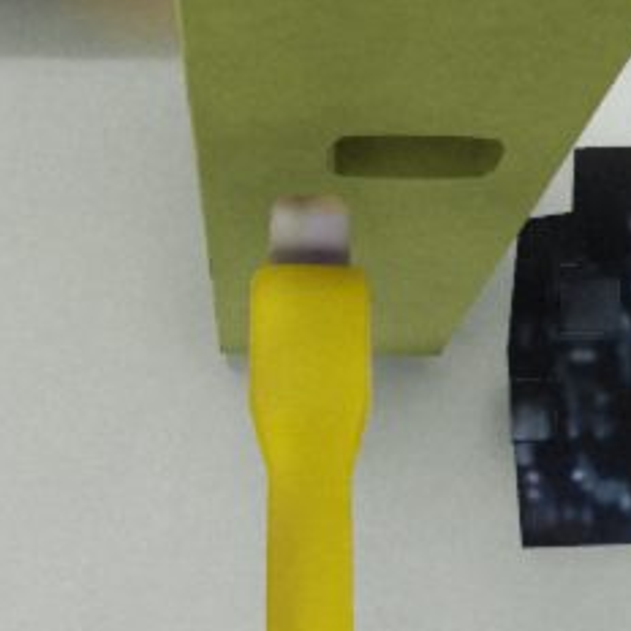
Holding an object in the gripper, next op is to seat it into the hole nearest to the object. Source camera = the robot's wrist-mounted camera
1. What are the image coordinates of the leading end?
(310, 200)

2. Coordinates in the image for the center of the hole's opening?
(414, 157)

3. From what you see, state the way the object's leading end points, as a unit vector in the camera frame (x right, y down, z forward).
[0.00, -0.94, 0.35]

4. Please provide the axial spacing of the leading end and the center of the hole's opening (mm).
6.2 mm

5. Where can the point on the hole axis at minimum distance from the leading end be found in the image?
(415, 226)

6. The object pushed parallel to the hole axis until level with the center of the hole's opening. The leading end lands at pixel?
(310, 128)

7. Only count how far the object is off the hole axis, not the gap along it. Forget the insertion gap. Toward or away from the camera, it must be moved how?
Away from the camera

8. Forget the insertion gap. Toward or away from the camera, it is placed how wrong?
Too much toward the camera

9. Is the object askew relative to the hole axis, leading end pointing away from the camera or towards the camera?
Away

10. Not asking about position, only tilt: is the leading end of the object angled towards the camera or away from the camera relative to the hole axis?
Away

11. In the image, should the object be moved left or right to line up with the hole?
Right

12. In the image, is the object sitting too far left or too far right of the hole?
Left

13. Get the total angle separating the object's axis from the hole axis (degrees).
14°
